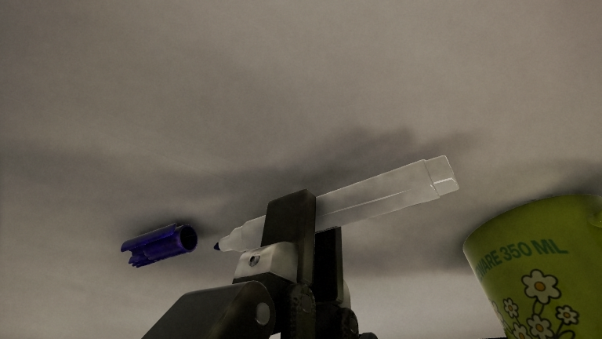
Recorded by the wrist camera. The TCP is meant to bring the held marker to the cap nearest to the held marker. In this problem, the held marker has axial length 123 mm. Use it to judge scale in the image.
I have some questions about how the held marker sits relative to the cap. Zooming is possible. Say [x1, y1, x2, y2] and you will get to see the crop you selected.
[170, 200, 290, 320]
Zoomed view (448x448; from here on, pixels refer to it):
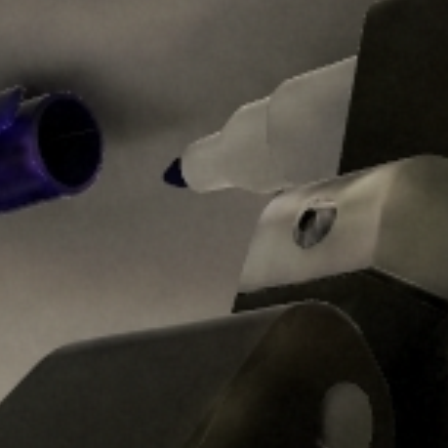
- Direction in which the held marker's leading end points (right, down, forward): [-0.81, 0.35, 0.47]
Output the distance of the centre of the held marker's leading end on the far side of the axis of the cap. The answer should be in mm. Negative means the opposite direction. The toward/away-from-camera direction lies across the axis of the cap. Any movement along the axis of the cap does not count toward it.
3.3
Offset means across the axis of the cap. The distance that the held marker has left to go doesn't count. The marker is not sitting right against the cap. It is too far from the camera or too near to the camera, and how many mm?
Too far from the camera, by 3.3 mm.
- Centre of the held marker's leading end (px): x=165, y=177
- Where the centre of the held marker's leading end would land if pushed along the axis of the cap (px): x=96, y=196
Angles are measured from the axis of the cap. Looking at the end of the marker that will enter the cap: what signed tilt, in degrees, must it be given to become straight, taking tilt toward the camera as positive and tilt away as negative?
14°
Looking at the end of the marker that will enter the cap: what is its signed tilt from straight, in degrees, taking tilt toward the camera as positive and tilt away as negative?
-14°
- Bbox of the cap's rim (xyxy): [37, 98, 99, 186]
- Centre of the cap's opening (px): x=69, y=141
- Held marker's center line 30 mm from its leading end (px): x=314, y=130
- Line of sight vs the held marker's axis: 41°
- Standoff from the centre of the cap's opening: 12.5 mm
